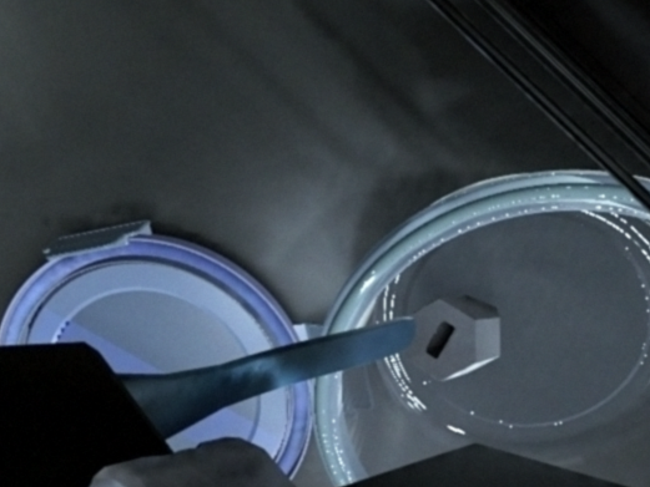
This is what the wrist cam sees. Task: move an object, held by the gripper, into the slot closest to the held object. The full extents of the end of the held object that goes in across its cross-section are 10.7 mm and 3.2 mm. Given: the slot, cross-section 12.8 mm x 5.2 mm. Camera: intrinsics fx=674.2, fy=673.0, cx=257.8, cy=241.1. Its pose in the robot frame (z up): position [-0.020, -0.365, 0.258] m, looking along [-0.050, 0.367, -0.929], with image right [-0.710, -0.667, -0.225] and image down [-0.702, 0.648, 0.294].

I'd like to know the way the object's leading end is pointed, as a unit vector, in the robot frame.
[-0.44, -0.07, -0.89]
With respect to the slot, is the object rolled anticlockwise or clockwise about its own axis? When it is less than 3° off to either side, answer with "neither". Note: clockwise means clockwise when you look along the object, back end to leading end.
anticlockwise
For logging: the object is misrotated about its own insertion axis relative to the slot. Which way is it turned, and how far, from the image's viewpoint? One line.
counterclockwise 15 degrees
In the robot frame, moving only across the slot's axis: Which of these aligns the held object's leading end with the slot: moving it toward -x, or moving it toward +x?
-x
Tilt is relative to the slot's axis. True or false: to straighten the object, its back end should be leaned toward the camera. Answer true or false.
true
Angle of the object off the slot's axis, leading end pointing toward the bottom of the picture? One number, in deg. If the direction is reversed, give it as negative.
-3
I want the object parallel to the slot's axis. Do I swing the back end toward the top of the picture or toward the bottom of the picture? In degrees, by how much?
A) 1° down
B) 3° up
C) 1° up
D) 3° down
B
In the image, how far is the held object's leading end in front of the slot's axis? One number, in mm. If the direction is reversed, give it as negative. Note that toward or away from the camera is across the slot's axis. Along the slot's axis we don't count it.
0
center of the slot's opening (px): (439, 339)
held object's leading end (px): (411, 330)
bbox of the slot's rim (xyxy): [426, 321, 454, 358]
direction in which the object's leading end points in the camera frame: [0.56, 0.01, 0.83]
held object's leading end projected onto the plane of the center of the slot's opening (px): (436, 328)
